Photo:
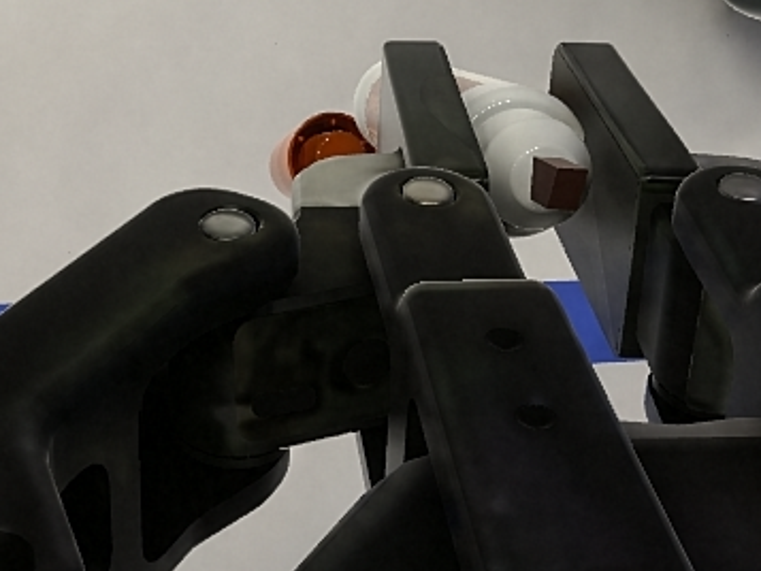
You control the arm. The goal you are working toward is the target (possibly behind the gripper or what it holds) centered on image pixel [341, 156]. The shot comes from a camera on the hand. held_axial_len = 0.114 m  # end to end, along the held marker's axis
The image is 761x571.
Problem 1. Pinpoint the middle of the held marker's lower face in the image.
x=402, y=105

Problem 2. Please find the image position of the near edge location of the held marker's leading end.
x=354, y=118

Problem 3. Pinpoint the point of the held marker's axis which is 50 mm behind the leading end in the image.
x=452, y=131

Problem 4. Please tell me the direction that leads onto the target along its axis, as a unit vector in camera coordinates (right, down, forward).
[-0.23, 0.09, 0.97]

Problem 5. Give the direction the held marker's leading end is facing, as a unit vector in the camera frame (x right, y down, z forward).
[-0.06, -0.09, 0.99]

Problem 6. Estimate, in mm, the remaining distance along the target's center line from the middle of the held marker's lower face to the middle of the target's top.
19.0 mm

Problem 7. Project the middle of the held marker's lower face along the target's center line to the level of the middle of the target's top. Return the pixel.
x=371, y=116

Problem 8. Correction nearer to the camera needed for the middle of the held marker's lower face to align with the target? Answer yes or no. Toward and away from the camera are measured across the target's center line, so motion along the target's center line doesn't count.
yes

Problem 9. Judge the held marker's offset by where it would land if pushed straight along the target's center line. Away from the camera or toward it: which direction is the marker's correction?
Toward the camera.

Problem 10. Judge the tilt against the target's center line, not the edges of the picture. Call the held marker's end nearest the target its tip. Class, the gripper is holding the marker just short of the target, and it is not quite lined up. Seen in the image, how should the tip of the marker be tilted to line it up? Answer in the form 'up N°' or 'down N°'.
down 7.0°

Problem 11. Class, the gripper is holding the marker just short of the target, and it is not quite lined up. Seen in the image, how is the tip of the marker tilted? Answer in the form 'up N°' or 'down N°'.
up 7.0°

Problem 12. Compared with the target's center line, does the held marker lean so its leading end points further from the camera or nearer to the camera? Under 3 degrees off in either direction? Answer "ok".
further

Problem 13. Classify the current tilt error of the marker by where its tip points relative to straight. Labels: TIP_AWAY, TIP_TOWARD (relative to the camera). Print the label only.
TIP_AWAY
